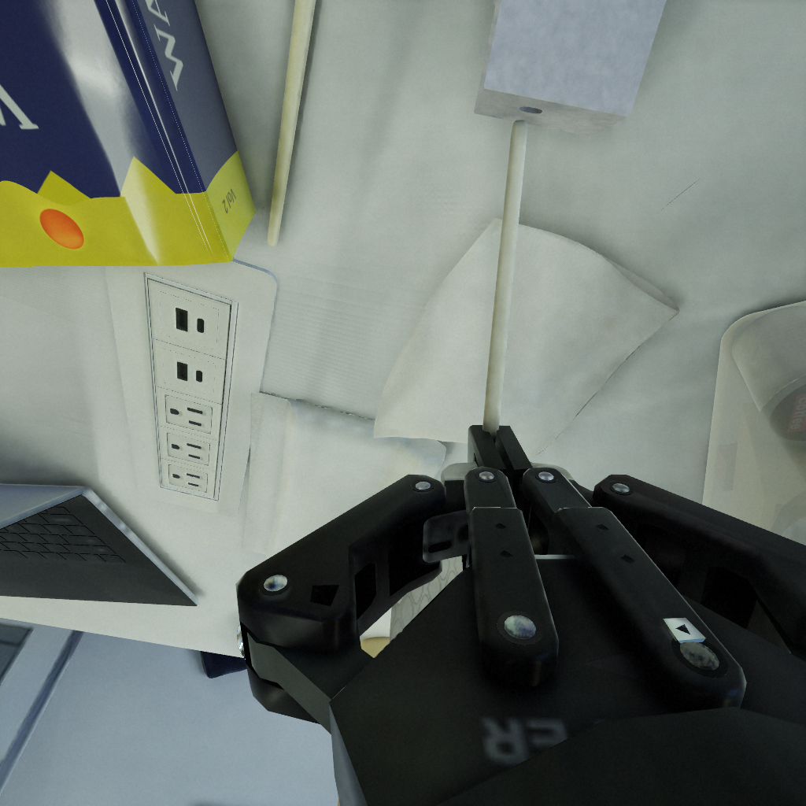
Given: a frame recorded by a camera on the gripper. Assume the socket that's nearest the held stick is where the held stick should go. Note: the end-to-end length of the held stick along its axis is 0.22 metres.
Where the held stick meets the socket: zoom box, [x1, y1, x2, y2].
[480, 90, 620, 230]
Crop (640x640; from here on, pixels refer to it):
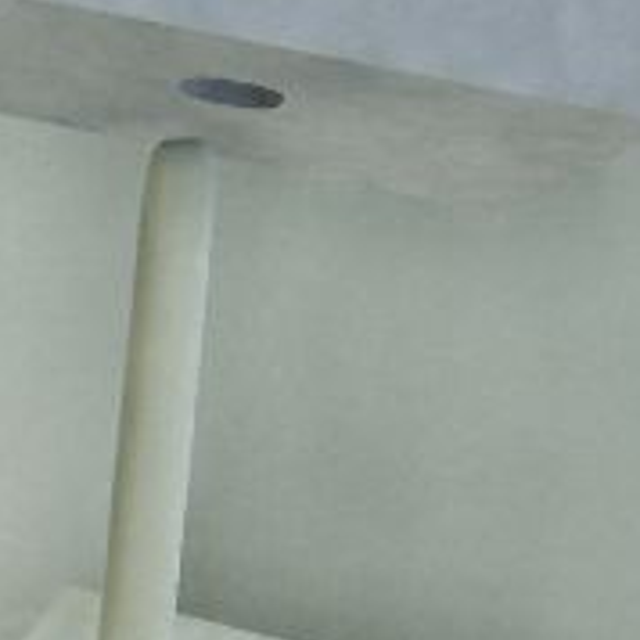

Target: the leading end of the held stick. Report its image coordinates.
(182, 140)

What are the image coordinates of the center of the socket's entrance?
(231, 93)

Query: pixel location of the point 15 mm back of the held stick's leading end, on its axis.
(156, 422)

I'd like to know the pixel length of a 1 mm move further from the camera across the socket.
4.9

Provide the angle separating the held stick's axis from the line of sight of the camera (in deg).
83.8

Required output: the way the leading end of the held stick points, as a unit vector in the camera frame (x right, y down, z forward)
[0.00, -0.90, -0.43]

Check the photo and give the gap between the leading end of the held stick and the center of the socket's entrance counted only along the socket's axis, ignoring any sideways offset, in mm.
2

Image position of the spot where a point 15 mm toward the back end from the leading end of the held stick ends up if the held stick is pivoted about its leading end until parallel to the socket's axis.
(116, 418)

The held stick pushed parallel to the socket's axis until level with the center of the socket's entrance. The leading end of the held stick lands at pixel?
(190, 108)

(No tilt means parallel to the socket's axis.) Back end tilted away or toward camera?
away

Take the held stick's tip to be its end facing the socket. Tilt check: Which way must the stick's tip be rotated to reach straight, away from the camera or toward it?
The tip must be rotated 5.8° away from the camera.

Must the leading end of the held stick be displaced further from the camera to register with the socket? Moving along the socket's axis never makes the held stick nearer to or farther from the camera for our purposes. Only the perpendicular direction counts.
No

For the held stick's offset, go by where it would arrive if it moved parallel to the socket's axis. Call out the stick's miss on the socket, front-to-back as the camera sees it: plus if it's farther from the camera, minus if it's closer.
+5 mm

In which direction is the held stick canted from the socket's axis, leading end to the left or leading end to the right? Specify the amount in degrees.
9.4° left
